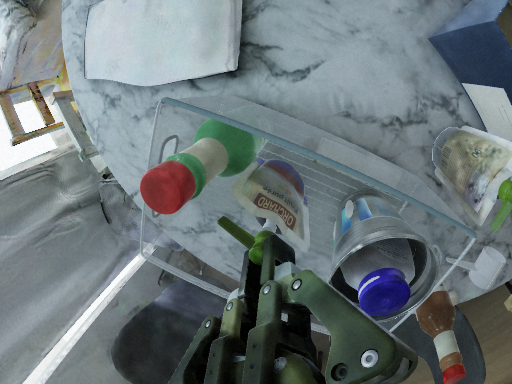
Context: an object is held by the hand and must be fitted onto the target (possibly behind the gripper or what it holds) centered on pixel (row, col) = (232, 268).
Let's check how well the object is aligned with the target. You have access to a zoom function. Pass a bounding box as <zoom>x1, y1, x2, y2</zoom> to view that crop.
<zoom>230, 190, 330, 290</zoom>
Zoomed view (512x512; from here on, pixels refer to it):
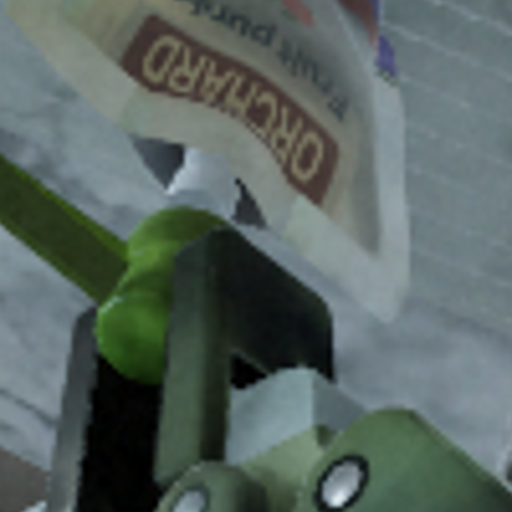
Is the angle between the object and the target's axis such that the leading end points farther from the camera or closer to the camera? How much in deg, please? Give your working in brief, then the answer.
Leading end at [197, 261]
20 mm back along its center line: [147, 340]
If it were straight, that would be at [166, 357]
The difference has a component of 9.7 px closer to the camera
At about 6.45 px/mm, that's 9.7 / 6.45 = 1.5 mm
Its tail end leans asin(1.5 / 20) = 4° that way, so its leading end points farther from the camera
So: Farther, 4°
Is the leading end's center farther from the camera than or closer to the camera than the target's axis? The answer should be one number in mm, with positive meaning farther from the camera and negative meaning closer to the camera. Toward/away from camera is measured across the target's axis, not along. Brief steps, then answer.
Leading end at [197, 261], target at [196, 217]
Gap along the axis ≈ 14.3 mm
Pushed straight on, it lands at [215, 202]
Its miss has a component of 20.0 px closer to the camera
Scale that way ≈ 5.92 px/mm
Offset = 20.0 / 5.92 = 3.4 mm
So: -3.4
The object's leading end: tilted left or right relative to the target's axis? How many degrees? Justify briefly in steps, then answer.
Leading end at [197, 261]
20 mm back along its center line: [147, 340]
If it were straight, that would be at [166, 357]
The difference has a component of 23.7 px left
At about 8.6 px/mm, that's 23.7 / 8.6 = 2.8 mm
Its tail end leans asin(2.8 / 20) = 8° that way, so its leading end points right
So: Right, 8°
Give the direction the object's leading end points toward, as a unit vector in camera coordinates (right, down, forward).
[0.33, -0.29, 0.90]
